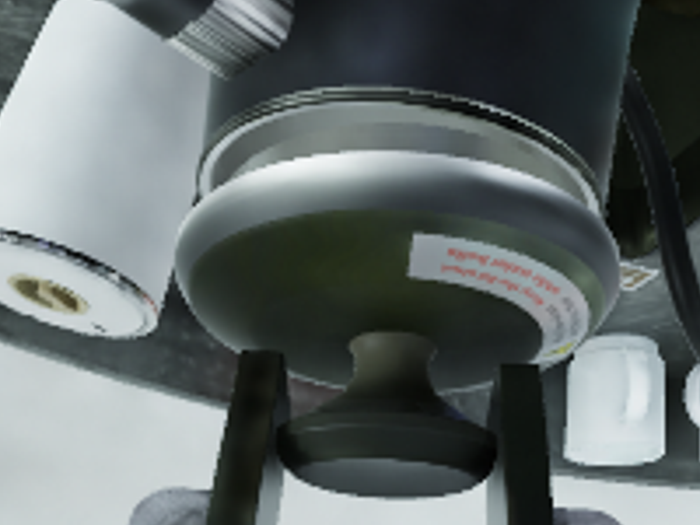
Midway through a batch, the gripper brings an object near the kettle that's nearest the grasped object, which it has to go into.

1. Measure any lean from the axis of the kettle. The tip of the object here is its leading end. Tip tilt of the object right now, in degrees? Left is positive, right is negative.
+4°
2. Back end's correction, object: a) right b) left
b
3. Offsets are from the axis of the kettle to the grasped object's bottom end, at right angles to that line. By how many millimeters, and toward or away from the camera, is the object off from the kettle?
3.7 mm toward the camera.
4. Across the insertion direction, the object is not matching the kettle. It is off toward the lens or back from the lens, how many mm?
Toward the lens, 3.7 mm.
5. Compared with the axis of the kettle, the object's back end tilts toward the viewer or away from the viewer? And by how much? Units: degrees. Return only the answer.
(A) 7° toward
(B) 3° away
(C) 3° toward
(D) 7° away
C
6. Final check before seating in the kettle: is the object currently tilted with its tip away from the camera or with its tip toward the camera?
It is tilted with its tip 3° away from the camera.
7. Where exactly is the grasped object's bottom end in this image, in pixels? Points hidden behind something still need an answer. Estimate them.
[399, 234]
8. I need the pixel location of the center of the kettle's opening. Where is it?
[397, 224]
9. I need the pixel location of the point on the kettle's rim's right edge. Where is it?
[586, 245]
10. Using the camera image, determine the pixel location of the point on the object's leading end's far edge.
[389, 311]
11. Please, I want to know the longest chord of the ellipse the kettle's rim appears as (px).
384
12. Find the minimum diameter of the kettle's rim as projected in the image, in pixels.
190
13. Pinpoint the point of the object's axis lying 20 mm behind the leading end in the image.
[394, 330]
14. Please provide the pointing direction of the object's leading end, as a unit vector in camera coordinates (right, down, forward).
[0.07, -0.74, 0.67]
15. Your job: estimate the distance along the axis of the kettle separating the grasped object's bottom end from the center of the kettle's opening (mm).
4.1
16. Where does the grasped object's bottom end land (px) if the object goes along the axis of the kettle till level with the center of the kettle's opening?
[401, 216]
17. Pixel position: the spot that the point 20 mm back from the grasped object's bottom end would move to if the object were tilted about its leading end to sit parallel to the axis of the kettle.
[386, 332]
